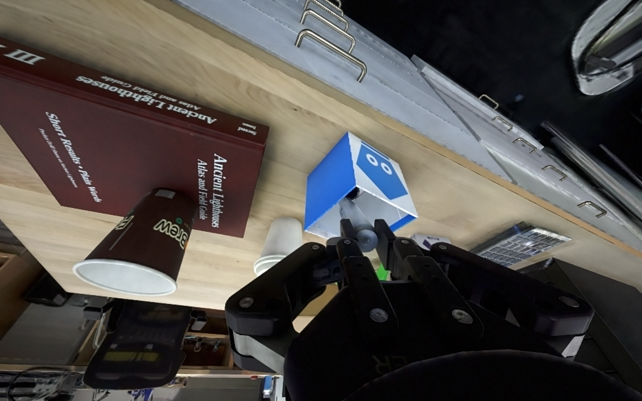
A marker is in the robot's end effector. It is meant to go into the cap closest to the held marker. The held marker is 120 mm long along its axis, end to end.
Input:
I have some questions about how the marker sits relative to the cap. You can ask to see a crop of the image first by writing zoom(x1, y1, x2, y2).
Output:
zoom(290, 150, 390, 250)
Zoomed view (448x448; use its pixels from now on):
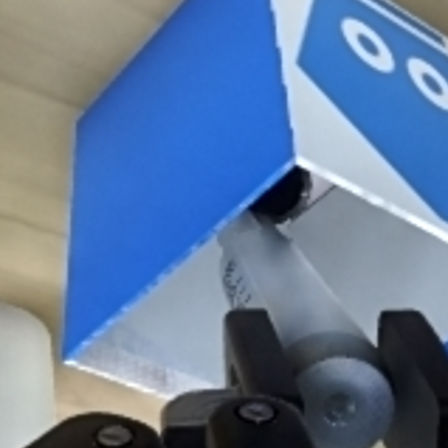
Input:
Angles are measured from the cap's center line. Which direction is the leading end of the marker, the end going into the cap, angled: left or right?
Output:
left
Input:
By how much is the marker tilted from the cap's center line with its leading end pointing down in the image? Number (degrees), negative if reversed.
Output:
-1
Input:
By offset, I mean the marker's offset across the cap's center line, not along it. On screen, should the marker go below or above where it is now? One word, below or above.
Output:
above
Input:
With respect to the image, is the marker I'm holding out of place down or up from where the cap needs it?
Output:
down
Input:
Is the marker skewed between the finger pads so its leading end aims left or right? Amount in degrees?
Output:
left, 1°
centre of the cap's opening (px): (271, 185)
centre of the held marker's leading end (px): (246, 238)
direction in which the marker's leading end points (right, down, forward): [-0.02, -0.20, 0.98]
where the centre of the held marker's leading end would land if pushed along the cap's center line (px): (245, 235)
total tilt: 3°
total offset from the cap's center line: 16 mm
